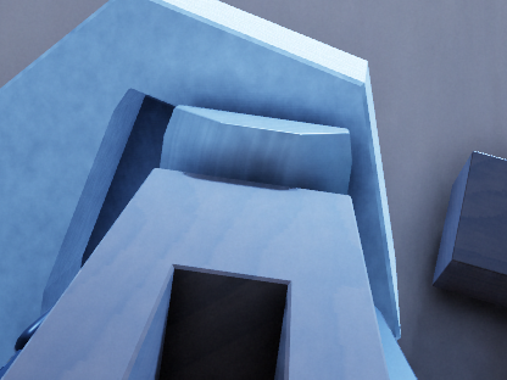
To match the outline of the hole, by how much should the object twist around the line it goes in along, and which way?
Clockwise, 14°.

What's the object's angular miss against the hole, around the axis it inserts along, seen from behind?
14 degrees counterclockwise

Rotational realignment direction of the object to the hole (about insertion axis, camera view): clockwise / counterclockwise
clockwise

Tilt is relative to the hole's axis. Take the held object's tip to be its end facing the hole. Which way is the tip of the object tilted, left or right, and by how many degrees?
Left, 5 degrees

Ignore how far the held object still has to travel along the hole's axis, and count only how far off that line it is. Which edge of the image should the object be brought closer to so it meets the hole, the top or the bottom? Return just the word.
bottom

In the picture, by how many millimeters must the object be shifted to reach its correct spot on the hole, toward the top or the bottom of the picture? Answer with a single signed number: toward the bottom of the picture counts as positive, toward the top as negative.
+0.7 mm

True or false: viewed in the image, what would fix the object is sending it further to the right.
False

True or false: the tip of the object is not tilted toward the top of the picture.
False

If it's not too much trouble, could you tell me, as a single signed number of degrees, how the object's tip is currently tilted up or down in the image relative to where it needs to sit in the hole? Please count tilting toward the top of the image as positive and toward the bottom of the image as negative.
+2°

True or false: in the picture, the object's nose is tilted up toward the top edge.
True
